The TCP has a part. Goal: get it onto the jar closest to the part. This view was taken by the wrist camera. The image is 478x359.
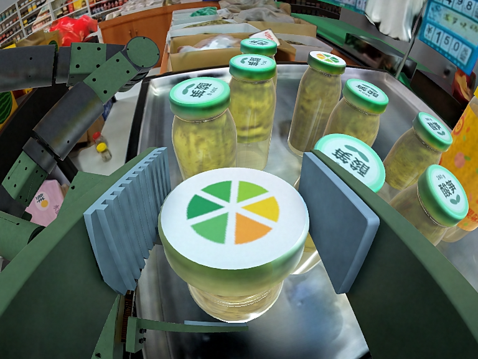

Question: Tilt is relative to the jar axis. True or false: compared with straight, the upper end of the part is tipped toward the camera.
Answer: False
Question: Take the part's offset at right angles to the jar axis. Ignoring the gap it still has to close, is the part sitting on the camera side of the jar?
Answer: No
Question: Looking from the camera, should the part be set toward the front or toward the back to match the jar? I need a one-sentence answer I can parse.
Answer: It should be set toward the front.
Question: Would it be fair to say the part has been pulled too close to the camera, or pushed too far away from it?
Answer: pushed
